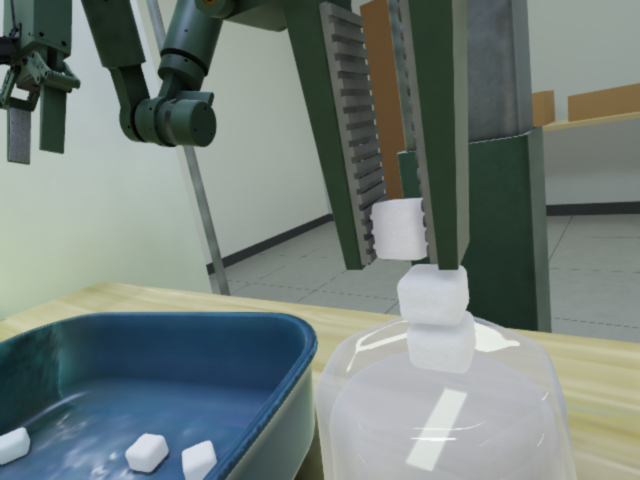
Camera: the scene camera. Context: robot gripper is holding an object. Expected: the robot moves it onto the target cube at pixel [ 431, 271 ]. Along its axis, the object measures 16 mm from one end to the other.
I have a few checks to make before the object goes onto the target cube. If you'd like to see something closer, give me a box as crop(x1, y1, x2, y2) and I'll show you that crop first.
crop(320, 150, 500, 330)
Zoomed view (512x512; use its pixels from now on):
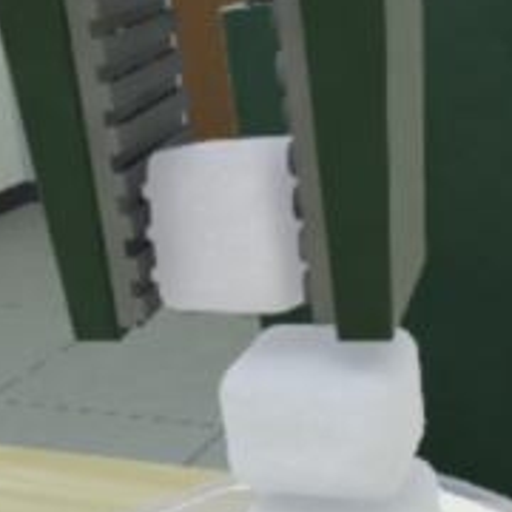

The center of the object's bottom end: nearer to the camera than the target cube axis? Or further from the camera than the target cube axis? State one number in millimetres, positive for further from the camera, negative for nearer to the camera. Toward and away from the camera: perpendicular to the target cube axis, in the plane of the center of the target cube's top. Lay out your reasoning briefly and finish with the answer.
Leading end at [246, 302], target cube at [316, 345]
Gap along the axis ≈ 3.4 mm
Pushed straight on, it lands at [250, 334]
Its miss has a component of 17.1 px further from the camera
Scale that way ≈ 3.44 px/mm
Offset = 17.1 / 3.44 = 5.0 mm
Answer: +5.0

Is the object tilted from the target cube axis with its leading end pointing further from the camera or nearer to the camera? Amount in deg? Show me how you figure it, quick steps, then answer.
If it were straight, the object would be seen about 72° from end-on
It's seen about 78° from end-on
Its back end leans 78 - 72 = 6° further from the camera, so its leading end points nearer to the camera
Answer: nearer, 6 deg

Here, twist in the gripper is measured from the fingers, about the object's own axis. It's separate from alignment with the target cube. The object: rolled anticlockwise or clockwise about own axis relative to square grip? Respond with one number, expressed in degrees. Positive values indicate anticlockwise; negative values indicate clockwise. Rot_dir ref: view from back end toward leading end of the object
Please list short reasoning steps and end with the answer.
Across its leading end, its midline runs from [180, 300] to [317, 305]
Square in the fingers, that would run from [172, 304] to [324, 301]
So it's rolled about 14° clockwise
Answer: -14

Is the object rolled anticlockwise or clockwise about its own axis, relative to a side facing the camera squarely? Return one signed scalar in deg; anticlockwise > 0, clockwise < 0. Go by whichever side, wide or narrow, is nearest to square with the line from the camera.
-31

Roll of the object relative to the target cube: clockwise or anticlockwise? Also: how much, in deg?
clockwise, 11 deg
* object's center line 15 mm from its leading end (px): [232, 155]
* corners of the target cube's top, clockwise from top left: [265, 318], [412, 319], [378, 377], [215, 372]
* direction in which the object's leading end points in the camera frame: [0.12, 0.98, 0.14]
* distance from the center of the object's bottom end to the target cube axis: 7.9 mm
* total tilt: 6 deg
